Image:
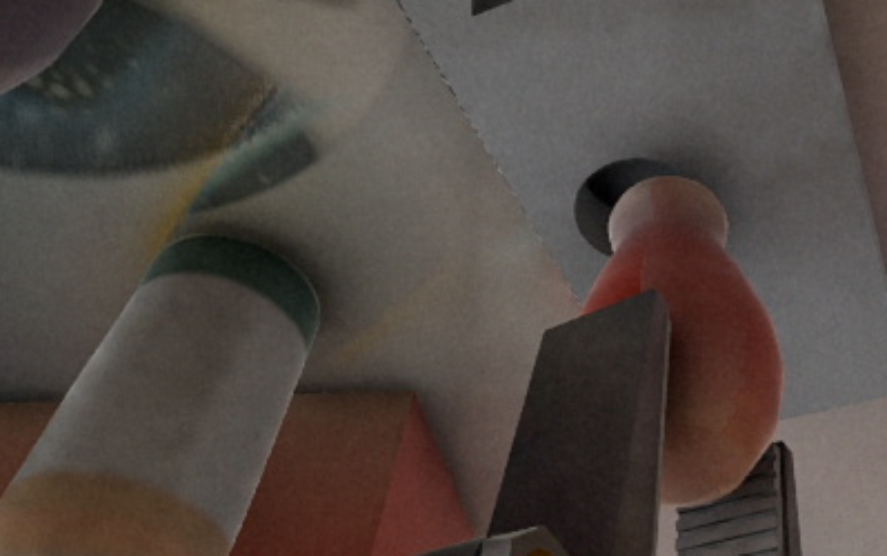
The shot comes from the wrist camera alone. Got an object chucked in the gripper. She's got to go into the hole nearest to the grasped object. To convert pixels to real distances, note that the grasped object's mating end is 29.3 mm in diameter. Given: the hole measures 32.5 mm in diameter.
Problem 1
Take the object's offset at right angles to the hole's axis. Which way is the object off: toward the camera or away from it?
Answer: Toward the camera, 5.9 mm.
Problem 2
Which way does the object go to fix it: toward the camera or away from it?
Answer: Away from the camera, 5.9 mm.
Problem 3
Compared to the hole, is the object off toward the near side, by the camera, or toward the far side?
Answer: Toward the near side, 5.9 mm.
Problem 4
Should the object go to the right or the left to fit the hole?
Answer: It should go to the left.
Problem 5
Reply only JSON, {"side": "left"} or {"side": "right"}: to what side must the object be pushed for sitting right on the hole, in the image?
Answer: {"side": "left"}
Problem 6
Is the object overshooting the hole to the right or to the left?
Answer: right
